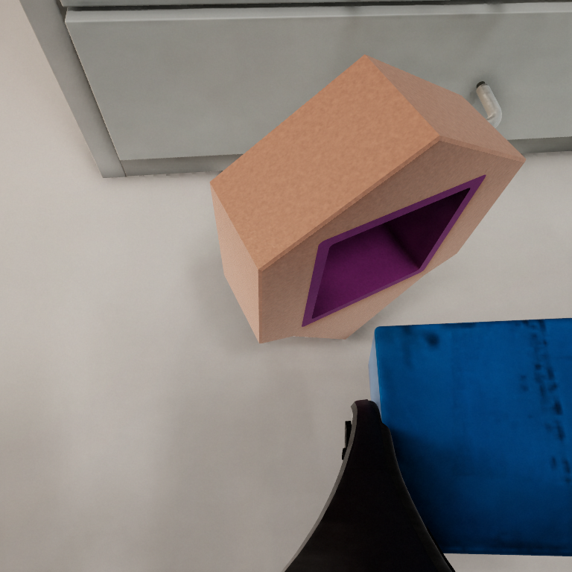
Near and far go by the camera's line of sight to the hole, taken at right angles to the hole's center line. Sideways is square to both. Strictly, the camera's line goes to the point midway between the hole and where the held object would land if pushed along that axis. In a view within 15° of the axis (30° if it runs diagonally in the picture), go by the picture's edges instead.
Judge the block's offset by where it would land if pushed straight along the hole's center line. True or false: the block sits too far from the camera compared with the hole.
False
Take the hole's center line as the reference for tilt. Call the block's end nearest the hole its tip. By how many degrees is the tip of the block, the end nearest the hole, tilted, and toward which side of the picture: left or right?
26.5° to the right
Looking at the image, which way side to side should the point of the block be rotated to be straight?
Left
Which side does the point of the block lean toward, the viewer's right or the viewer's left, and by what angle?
The viewer's right, 26.5°
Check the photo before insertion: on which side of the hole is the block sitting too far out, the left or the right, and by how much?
The right, 2.9 mm
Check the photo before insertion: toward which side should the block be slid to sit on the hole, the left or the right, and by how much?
The left, 2.9 mm
